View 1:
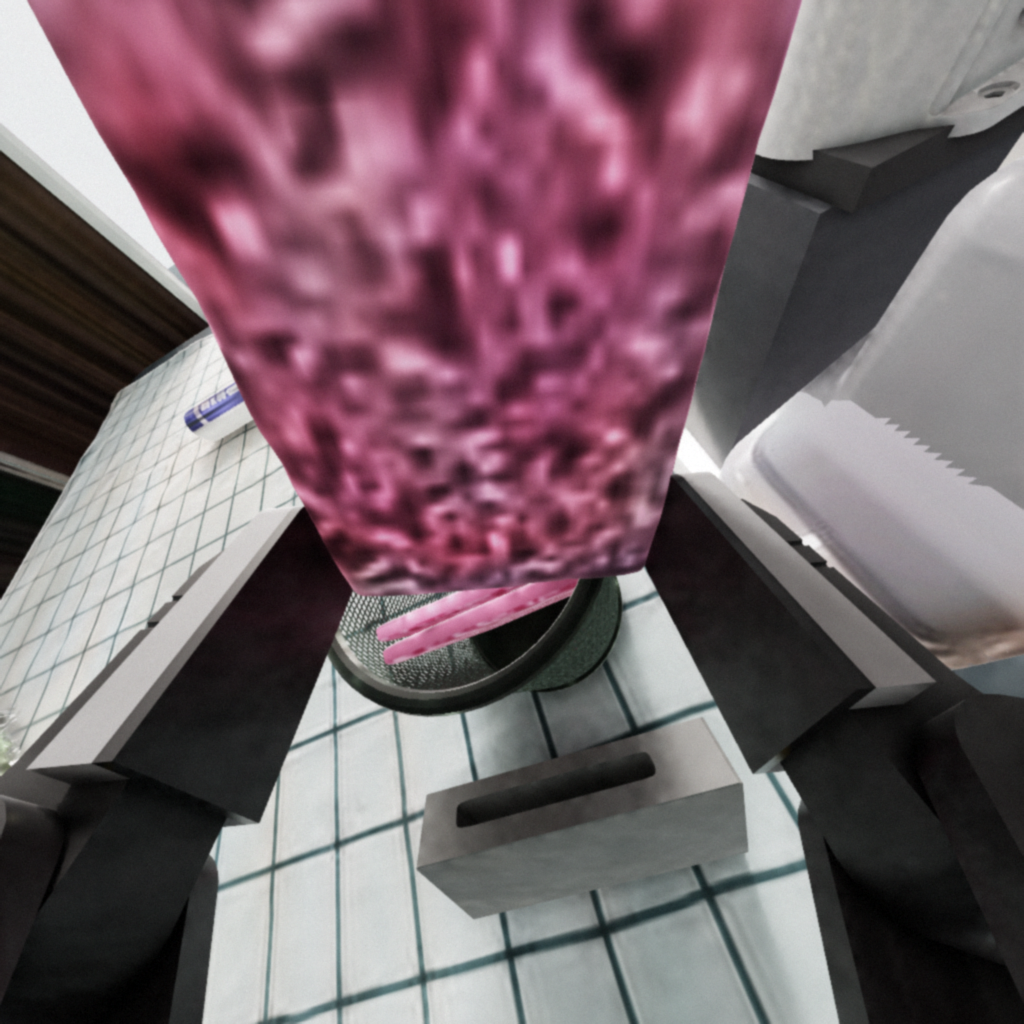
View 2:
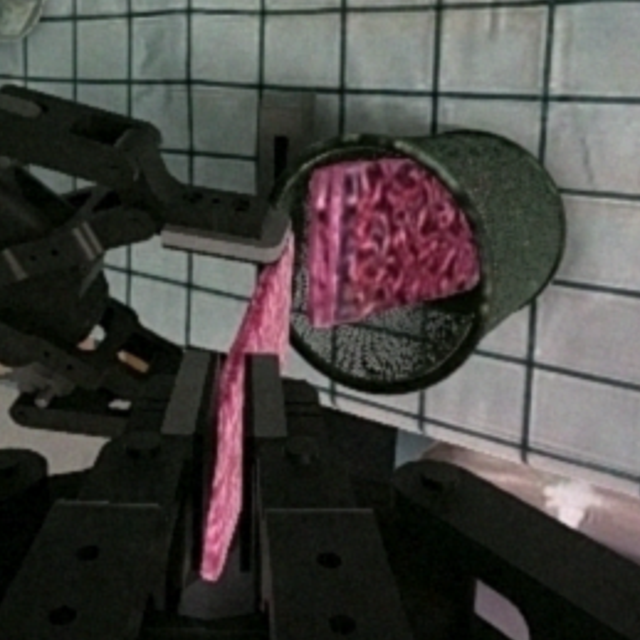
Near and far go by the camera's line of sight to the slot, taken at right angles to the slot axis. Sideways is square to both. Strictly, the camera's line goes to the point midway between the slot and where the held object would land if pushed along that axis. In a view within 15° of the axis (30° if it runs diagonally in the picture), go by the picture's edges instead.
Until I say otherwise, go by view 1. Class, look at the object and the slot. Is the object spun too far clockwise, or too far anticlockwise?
clockwise
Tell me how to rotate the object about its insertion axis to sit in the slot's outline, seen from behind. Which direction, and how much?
Counterclockwise, 3 degrees
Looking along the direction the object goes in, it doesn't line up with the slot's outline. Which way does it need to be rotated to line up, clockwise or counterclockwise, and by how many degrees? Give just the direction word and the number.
counterclockwise 3
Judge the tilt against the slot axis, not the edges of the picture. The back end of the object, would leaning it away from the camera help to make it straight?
Yes
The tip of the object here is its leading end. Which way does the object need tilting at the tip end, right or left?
Right
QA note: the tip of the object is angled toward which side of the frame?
Left
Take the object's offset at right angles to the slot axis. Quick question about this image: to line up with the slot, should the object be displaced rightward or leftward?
It should be displaced leftward.
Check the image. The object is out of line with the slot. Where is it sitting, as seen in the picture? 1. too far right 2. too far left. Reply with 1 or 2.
1
